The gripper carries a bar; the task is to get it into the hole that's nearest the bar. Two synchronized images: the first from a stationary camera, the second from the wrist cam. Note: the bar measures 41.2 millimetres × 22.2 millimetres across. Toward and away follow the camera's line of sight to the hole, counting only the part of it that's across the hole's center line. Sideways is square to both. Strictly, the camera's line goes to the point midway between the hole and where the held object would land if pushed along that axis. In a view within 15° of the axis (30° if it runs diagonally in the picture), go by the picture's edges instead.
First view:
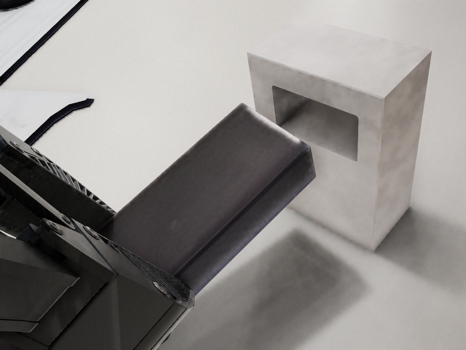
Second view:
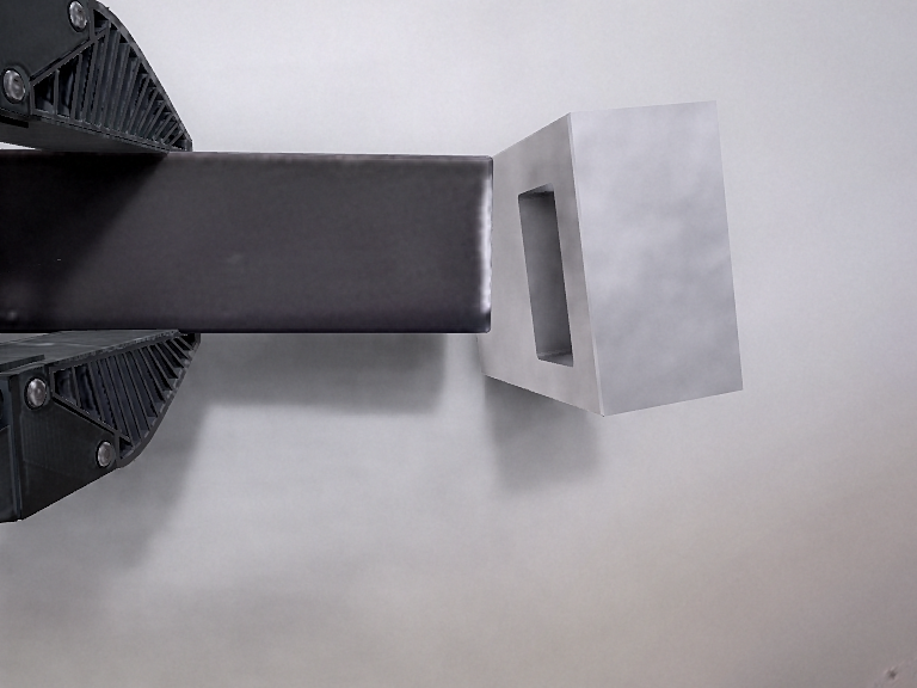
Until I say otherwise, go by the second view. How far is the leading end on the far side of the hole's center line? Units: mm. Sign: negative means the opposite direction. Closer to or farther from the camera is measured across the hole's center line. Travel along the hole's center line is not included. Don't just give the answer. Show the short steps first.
The second view: leading end at (487, 244), hole at (544, 276)
The first view: leading end at (279, 138), hole at (313, 122)
Let g be the gap along the axis, d the offset away from the second view's camera, and s the offset downward in the second view
s ≈ -9.6 mm
In the second view it looks 12.7 mm out along the axis: 0.93 g + 0.36 d + 0.01 s = 12.7
In the first view it looks -5.1 mm across the axis (down is positive): 0.61 d + 0.8 s = -5.1
Solving: g = 12.1 mm, d = 4.2 mm
Answer: 4.2
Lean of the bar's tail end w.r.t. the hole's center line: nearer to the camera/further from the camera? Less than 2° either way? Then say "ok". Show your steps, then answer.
If it were straight, the bar would be seen about 72° from end-on
It's seen about 84° from end-on
Its tail end leans 84 - 72 = 12° further from the camera, so its leading end points nearer to the camera
Answer: Further
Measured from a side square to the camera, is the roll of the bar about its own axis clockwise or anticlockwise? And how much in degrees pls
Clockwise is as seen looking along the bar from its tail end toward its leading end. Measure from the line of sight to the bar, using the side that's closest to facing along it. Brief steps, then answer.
Across its leading end, its midline runs from (486, 327) to (489, 159)
Square to the camera, that would run from (487, 328) to (488, 159)
So it's rolled about 1° clockwise
Answer: Clockwise, 1°
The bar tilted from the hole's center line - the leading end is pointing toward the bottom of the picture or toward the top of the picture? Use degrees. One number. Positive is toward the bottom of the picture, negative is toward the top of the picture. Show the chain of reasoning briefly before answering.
Leading end at (487, 244)
50 mm back along its center line: (282, 243)
If it were straight, that would be at (282, 270)
The difference has a component of 28.6 px toward the top of the picture
At about 4.27 px/mm, that's 28.6 / 4.27 = 6.7 mm
Its tail end leans asin(6.7 / 50) = 8° that way, so its leading end points toward the bottom of the picture
Answer: 8
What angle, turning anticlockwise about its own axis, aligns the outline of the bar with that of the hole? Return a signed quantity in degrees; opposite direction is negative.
4
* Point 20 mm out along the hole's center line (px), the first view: (284, 149)
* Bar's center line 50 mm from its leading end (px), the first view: (194, 217)
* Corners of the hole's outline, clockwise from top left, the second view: (517, 194), (552, 181), (574, 367), (537, 359)
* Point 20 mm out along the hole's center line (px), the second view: (466, 287)
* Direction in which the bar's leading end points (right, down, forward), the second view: [1.00, 0.00, 0.06]
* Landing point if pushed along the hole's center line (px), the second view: (533, 239)
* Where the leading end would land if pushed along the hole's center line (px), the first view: (296, 123)
